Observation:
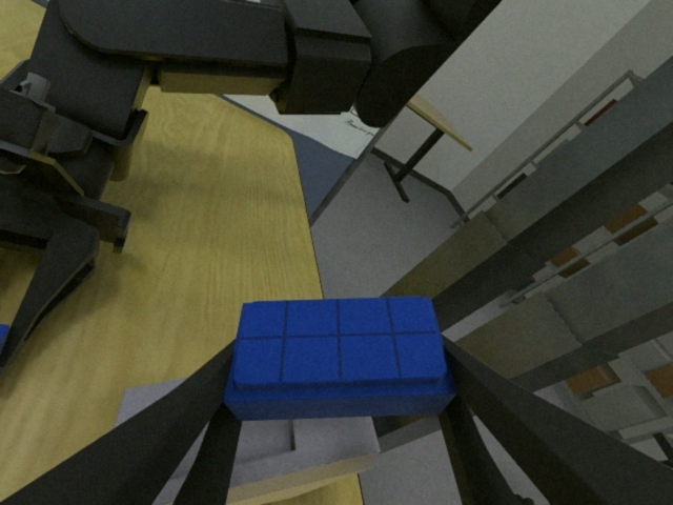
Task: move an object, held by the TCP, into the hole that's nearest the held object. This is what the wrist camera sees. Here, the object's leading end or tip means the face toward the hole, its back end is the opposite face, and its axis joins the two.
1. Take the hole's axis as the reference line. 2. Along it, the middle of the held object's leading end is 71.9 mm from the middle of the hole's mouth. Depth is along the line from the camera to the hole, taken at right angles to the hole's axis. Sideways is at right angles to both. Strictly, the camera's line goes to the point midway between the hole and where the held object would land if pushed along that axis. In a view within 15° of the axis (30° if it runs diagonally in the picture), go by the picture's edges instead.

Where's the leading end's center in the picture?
[338, 368]
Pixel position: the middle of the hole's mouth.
[226, 426]
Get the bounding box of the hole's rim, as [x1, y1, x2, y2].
[147, 378, 295, 485]
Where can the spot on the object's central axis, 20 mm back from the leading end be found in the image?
[338, 341]
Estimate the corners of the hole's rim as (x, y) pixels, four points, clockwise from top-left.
[163, 404], [288, 378], [295, 450], [147, 485]
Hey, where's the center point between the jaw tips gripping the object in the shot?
[338, 347]
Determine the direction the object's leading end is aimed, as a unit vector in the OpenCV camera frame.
[0.01, 0.68, 0.74]
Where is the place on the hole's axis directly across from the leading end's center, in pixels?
[175, 358]
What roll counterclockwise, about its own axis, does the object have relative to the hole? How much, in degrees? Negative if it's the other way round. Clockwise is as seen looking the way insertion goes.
-10
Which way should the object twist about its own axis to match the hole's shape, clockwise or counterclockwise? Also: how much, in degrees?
counterclockwise, 10°
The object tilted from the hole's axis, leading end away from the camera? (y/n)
yes
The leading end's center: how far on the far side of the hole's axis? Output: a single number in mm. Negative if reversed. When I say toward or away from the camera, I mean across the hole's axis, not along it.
-32.6
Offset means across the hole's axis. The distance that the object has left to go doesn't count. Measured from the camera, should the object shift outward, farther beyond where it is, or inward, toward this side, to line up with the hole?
Outward
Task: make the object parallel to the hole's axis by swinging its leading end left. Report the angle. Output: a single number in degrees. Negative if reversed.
2
